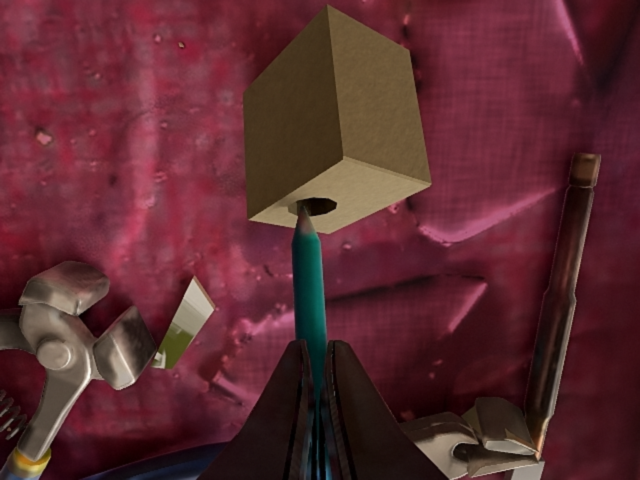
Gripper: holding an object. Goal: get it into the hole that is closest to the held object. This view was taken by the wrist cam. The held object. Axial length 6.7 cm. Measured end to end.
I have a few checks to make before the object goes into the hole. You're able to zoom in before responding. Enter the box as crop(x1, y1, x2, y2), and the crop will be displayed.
crop(210, 140, 400, 330)
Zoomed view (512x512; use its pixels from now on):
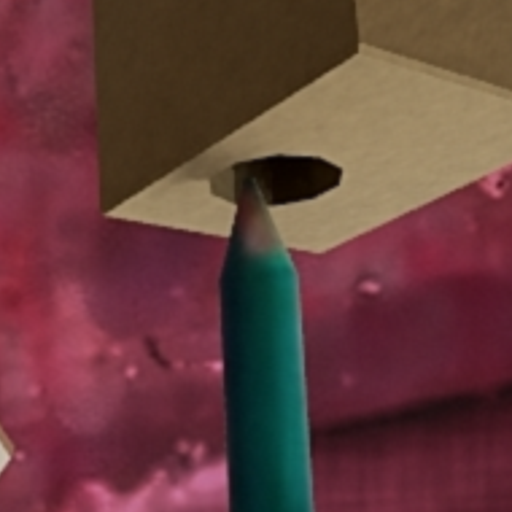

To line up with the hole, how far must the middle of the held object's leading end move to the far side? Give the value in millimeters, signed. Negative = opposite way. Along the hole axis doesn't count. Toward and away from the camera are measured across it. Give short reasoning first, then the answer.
Leading end at (249, 179), hole at (276, 181)
Gap along the axis ≈ 0.8 mm
Pushed straight in, it lands at (249, 171)
Its miss has a component of 12.5 px to the near side
Scale that way ≈ 4.22 px/mm
Offset = 12.5 / 4.22 = 3.0 mm
Answer: 3.0
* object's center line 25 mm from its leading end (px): (264, 463)
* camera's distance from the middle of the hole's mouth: 11.3 cm
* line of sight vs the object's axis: 68°
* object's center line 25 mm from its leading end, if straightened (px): (270, 463)
